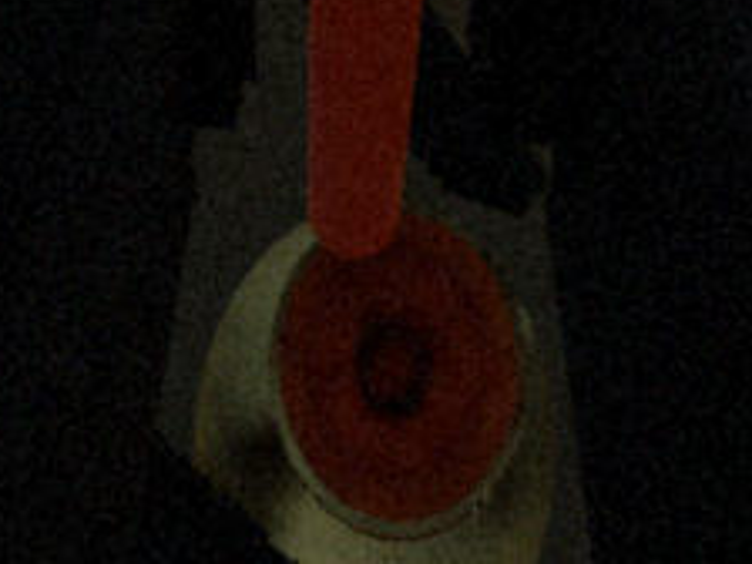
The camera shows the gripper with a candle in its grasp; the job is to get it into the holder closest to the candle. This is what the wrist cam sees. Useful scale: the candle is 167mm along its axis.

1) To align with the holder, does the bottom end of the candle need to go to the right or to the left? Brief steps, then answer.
Leading end at (354, 208), holder at (398, 351)
Gap along the axis ≈ 24.4 mm
Pushed straight in, it lands at (349, 255)
Its miss has a component of 49.2 px to the left
Scale that way ≈ 7.21 px/mm
Offset = 49.2 / 7.21 = 6.8 mm
Answer: right

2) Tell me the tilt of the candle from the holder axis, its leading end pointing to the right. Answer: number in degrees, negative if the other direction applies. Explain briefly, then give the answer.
Leading end at (354, 208)
30 mm back along its center line: (361, 68)
If it were straight, that would be at (362, 127)
The difference has a component of 1.0 px to the left
At about 9.57 px/mm, that's 1.0 / 9.57 = 0.1 mm
Its back end leans asin(0.1 / 30) = 0° that way
Answer: 0

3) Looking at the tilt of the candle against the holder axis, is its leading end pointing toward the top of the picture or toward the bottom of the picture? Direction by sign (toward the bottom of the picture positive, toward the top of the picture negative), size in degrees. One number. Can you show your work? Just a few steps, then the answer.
Leading end at (354, 208)
30 mm back along its center line: (361, 68)
If it were straight, that would be at (362, 127)
The difference has a component of 60.7 px toward the top of the picture
At about 10.41 px/mm, that's 60.7 / 10.41 = 5.8 mm
Its back end leans asin(5.8 / 30) = 11° that way, so its leading end points toward the bottom of the picture
Answer: 11

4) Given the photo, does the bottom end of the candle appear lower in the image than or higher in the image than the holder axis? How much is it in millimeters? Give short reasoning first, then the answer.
Leading end at (354, 208), holder at (398, 351)
Gap along the axis ≈ 24.4 mm
Pushed straight in, it lands at (349, 255)
Its miss has a component of 95.6 px toward the top of the picture
Scale that way ≈ 9.06 px/mm
Offset = 95.6 / 9.06 = 10.6 mm
Answer: higher, 10.6 mm
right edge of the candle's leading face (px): (400, 209)
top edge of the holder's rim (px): (396, 216)
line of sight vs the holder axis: 8°
